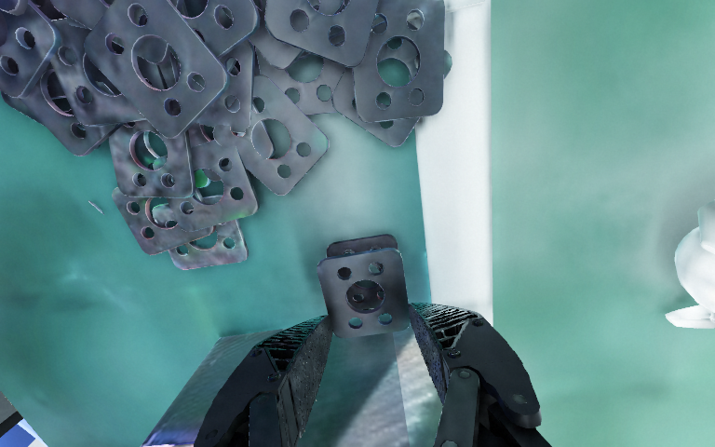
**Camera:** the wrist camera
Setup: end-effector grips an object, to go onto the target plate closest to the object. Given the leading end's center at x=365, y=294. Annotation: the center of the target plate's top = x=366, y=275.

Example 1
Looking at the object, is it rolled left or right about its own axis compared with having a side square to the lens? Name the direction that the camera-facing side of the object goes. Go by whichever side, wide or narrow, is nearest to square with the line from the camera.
Left

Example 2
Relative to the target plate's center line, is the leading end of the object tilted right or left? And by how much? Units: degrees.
0°

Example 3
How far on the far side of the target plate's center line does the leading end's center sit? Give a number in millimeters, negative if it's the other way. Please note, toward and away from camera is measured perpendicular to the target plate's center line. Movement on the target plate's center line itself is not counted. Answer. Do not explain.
-3

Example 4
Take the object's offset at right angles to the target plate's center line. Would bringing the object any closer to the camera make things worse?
Yes
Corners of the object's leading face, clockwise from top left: x=314, y=259, x=400, y=245, x=411, y=326, x=335, y=337
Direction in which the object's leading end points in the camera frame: [0.02, -0.31, 0.95]
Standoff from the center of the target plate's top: 28 mm
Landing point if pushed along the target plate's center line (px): x=365, y=272
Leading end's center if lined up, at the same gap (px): x=367, y=298
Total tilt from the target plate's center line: 1°
